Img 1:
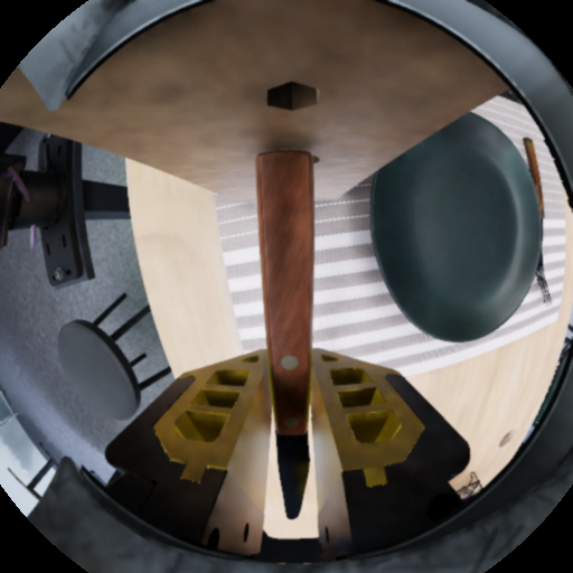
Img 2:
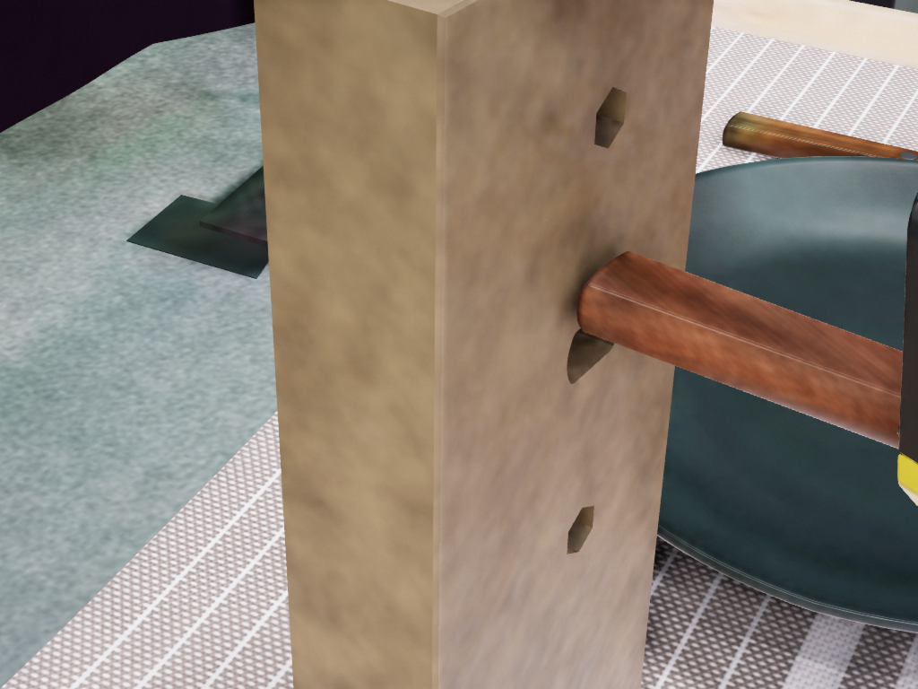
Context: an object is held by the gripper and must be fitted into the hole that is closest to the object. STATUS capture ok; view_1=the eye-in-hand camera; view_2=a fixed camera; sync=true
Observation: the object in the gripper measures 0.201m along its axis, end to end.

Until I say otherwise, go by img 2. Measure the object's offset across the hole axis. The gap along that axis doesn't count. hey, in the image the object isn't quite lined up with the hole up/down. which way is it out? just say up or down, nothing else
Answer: up
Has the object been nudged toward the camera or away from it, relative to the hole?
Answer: Toward it
